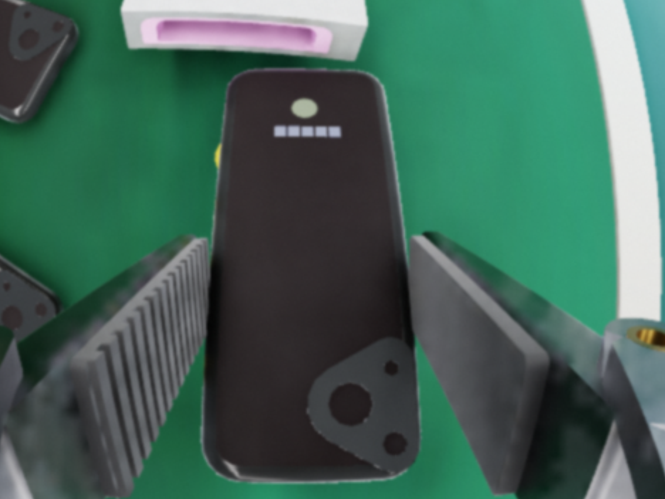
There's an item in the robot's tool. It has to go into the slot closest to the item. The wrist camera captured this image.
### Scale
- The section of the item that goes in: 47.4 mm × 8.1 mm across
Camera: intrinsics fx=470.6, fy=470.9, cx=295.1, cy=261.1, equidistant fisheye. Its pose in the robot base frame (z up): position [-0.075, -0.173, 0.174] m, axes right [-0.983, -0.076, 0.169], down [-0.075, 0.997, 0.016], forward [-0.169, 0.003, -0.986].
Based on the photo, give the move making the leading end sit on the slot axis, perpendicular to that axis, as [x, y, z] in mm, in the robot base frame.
[22.7, -1.9, 6.7]

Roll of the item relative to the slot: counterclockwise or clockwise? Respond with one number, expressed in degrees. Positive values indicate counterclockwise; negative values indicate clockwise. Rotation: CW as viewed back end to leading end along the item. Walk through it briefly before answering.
Across its leading end, its midline runs from [241, 75] to [368, 76]
Matched to the slot, that would run from [241, 69] to [366, 81]
So it's rolled about 7° counterclockwise
=> +7

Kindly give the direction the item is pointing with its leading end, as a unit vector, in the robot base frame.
[0.01, -0.91, -0.41]

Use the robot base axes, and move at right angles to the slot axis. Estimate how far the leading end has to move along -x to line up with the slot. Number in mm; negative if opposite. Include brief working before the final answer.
Move right ≈ -21.7 mm, along [-0.99, -0.06, 0.10]
Move to the far side ≈ -9.5 mm, along [-0.12, 0.33, -0.94]
x: -21.7 × -0.99 + -9.5 × -0.12 = 22.6 mm
=> -22.6

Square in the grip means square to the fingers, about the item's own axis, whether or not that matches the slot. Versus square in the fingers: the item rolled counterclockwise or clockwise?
Clockwise

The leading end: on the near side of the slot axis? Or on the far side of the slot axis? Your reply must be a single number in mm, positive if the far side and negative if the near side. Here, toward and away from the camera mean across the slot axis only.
+9.5

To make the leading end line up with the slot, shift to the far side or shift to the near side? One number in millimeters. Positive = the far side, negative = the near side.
-9.5

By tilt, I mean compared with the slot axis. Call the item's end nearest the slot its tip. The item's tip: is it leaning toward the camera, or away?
away

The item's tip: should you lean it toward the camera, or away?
toward
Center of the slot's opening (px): [236, 33]
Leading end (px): [305, 74]
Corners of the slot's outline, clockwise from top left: [155, 19], [318, 28], [313, 49], [158, 41]
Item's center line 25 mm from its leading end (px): [306, 135]
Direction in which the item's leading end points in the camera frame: [-0.01, -0.92, 0.40]

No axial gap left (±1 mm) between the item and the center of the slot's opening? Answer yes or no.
No
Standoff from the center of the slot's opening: 8.2 mm
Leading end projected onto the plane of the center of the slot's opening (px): [304, 55]
